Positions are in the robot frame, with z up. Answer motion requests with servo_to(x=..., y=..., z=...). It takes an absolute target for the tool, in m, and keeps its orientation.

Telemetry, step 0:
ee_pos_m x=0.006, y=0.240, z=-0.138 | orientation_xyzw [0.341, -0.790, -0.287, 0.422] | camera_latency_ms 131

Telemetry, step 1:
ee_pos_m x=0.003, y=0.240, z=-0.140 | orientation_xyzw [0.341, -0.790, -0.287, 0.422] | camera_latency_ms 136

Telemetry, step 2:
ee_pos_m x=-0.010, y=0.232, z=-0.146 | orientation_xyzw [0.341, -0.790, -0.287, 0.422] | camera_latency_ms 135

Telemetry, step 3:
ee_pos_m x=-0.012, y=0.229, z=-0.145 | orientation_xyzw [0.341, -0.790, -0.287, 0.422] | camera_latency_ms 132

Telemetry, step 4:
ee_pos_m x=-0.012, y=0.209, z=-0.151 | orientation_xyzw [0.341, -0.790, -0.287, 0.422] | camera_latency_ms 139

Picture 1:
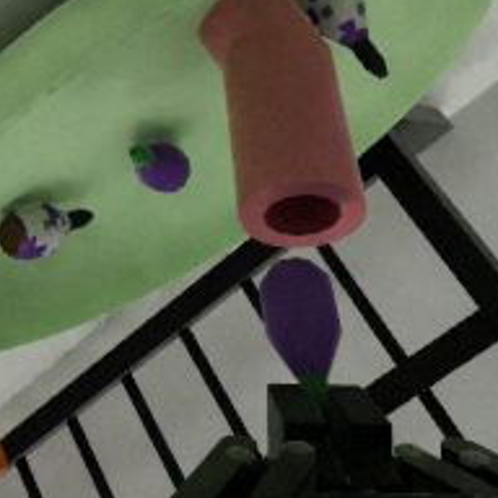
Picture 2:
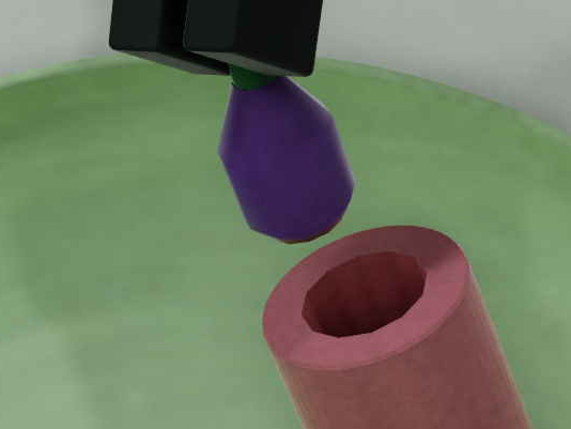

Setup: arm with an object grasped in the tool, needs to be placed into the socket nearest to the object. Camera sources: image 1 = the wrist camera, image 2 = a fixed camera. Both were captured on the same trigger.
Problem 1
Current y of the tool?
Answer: 0.209 m
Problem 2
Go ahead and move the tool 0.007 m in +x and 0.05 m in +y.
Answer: servo_to(x=-0.005, y=0.259, z=-0.151)
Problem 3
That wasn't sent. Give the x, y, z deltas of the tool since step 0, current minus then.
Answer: x=-0.018, y=-0.031, z=-0.013
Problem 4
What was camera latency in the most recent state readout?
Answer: 139 ms
